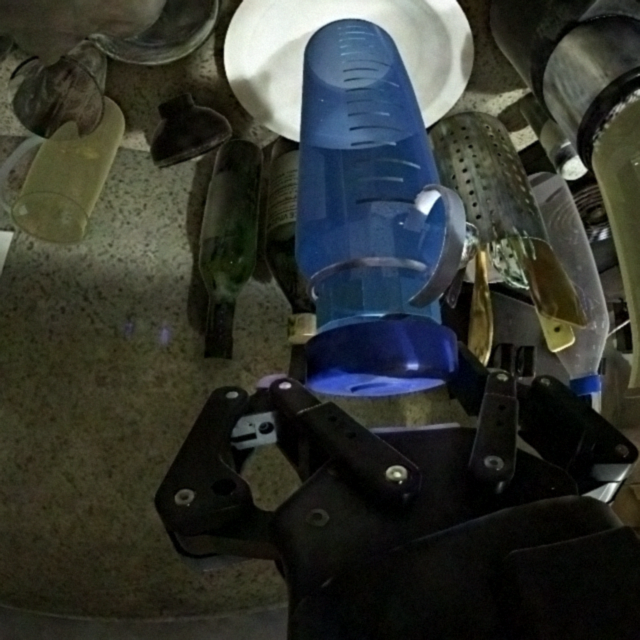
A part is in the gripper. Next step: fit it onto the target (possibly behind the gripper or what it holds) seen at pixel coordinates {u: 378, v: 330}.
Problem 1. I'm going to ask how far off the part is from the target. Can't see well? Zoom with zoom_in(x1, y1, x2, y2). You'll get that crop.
zoom_in(280, 210, 540, 470)
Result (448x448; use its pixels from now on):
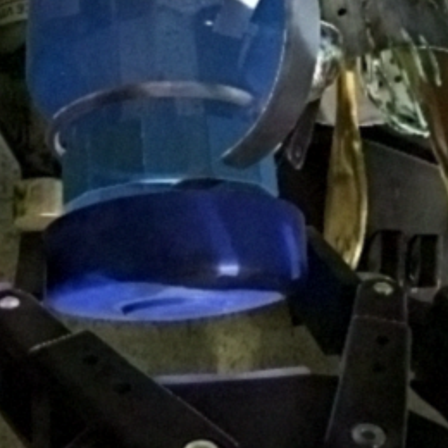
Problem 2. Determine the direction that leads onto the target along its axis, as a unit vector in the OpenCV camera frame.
[-0.02, -0.96, 0.27]
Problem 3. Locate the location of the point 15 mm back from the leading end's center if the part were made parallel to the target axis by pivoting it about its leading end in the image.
(177, 284)
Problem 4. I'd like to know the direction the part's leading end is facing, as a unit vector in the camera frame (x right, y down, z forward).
[0.00, -0.94, 0.35]
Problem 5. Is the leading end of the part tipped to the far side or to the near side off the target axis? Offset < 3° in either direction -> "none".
far side
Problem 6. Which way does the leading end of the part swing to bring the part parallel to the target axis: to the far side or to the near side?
near side
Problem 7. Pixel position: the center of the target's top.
(169, 208)
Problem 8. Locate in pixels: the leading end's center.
(174, 231)
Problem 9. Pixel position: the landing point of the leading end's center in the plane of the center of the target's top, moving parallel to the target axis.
(171, 195)
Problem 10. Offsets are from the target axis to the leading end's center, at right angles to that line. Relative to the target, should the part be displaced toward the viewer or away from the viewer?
Away from the viewer
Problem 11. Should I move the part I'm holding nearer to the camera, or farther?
I should move it farther.
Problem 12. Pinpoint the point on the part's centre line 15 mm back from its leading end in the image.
(177, 284)
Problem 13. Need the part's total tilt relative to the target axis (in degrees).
5
